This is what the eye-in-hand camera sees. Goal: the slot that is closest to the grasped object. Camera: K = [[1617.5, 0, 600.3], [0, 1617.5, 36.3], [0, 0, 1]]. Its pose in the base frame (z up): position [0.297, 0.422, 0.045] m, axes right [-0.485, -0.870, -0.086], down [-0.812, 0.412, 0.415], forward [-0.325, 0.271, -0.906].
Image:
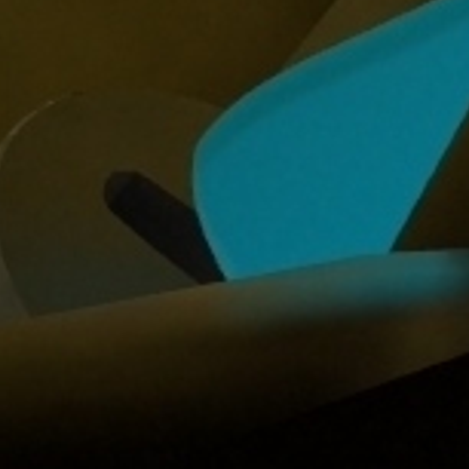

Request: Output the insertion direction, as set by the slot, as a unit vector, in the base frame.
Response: [-0.39, 0.92, 0.00]

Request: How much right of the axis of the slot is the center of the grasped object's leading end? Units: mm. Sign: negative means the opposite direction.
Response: 0

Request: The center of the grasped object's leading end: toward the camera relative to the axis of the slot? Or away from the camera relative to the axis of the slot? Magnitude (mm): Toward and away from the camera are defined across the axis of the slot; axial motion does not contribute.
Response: Toward, 2 mm

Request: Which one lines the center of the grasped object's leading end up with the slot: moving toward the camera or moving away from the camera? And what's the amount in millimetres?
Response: Away, 2 mm

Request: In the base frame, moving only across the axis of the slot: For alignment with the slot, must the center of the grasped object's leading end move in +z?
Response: No

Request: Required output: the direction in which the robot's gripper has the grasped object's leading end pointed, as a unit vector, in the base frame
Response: [-0.09, 0.99, -0.04]

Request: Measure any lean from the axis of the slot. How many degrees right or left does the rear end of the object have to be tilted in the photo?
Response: 18° left.

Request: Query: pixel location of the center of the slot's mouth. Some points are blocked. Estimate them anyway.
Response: x=239, y=276

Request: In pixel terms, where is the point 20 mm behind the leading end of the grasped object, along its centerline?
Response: x=416, y=171

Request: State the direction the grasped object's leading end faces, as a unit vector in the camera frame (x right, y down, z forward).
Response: [-0.82, 0.47, 0.34]

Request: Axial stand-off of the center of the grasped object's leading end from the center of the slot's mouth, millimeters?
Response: 2 mm

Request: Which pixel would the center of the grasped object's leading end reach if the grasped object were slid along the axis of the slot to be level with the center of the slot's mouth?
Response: x=228, y=283

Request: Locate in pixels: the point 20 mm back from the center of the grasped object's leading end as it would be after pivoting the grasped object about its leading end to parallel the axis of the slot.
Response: x=366, y=116
